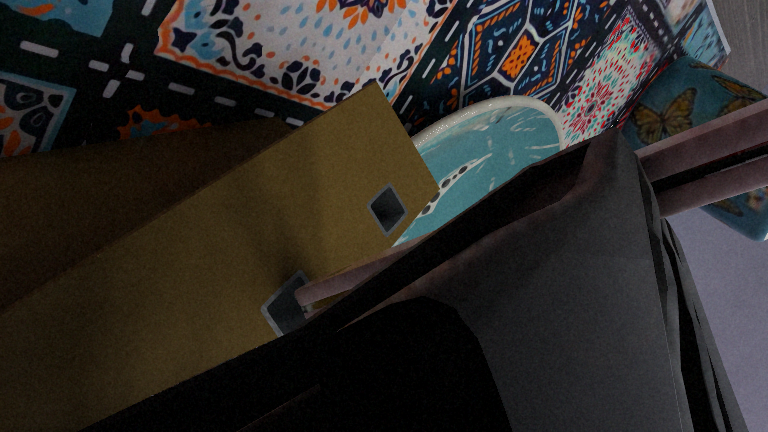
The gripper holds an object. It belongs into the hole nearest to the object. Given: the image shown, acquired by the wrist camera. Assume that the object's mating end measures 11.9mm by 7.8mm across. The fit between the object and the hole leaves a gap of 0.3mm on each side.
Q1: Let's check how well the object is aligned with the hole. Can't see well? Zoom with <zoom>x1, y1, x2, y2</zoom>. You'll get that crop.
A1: <zoom>240, 250, 370, 380</zoom>
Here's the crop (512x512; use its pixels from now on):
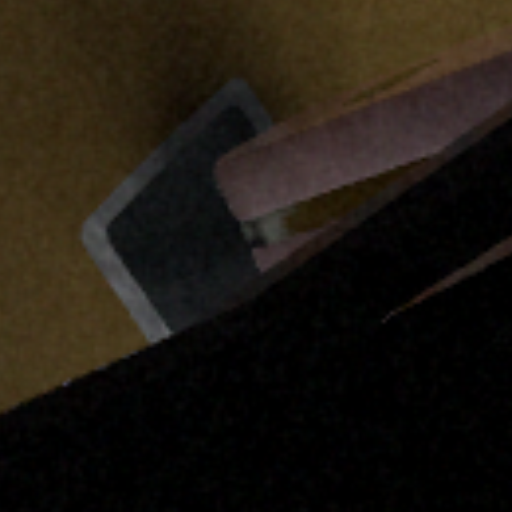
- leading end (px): (286, 203)
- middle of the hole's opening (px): (215, 228)
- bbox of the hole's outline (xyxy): [100, 97, 320, 368]
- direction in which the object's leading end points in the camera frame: [-0.68, 0.31, 0.67]
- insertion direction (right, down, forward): [-0.75, 0.34, 0.57]
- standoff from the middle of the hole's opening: 1.8 mm
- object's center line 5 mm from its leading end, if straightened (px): (355, 177)
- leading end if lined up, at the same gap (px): (239, 219)
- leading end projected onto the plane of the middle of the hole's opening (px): (262, 212)
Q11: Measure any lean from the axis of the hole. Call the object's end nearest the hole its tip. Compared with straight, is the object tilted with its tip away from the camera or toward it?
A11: It's tilted with its tip away from the camera.
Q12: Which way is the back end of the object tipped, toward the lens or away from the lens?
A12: Toward the lens
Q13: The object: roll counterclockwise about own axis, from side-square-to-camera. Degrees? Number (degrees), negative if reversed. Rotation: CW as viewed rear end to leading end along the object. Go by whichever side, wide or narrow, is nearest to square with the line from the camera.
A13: 9
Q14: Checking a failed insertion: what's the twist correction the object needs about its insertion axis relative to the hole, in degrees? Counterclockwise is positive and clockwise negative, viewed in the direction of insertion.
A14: 12°
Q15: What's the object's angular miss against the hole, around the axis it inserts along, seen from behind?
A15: 12 degrees clockwise
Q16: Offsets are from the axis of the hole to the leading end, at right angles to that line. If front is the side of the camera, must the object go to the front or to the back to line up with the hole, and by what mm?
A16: To the front, 3.6 mm.
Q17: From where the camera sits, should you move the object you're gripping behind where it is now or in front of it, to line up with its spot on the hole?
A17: In front
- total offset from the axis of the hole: 3.6 mm
